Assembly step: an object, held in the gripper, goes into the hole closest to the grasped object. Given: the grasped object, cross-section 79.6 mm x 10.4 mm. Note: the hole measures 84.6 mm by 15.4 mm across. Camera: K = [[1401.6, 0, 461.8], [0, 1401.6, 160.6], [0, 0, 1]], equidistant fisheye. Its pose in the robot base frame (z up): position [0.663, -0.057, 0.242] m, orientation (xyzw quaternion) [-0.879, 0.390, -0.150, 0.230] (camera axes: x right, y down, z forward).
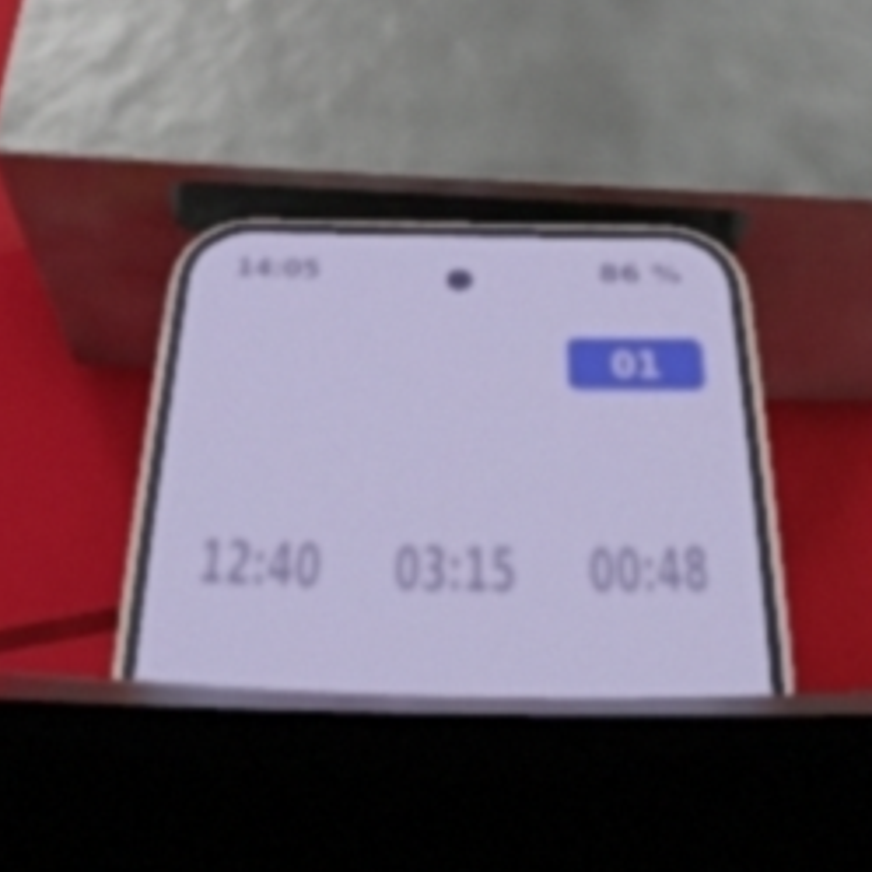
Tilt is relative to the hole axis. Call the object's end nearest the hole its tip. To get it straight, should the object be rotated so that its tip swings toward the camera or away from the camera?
Toward the camera
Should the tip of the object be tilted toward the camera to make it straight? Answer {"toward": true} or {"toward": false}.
{"toward": true}
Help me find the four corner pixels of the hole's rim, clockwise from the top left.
[166, 179], [756, 210], [730, 259], [176, 231]
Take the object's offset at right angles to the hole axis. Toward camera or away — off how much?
3 mm toward the camera.
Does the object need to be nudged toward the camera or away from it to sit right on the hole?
Away from it
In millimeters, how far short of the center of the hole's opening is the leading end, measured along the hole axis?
5 mm
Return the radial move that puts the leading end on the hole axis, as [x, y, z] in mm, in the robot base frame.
[0.2, -0.3, -3.3]
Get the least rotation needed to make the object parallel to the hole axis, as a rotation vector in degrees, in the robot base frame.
[5, -7, 1]
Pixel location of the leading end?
[459, 239]
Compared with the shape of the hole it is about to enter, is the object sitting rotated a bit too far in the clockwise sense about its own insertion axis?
No
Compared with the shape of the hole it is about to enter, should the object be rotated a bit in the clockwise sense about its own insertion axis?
Yes
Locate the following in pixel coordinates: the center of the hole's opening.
[460, 222]
